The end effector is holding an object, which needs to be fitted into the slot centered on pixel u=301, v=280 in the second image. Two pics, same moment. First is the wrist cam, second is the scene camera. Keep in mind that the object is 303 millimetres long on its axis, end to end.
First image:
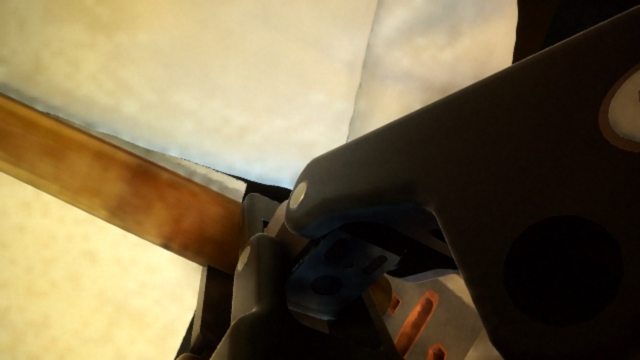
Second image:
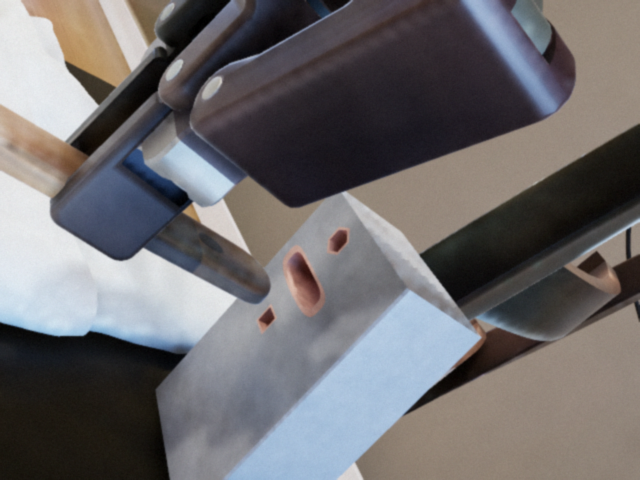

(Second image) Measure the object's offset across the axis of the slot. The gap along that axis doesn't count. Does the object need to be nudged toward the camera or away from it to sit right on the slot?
Toward it
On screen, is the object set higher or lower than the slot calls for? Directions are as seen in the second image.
lower
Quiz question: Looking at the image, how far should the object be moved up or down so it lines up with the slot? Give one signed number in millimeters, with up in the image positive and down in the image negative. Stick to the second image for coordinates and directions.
+6.8 mm
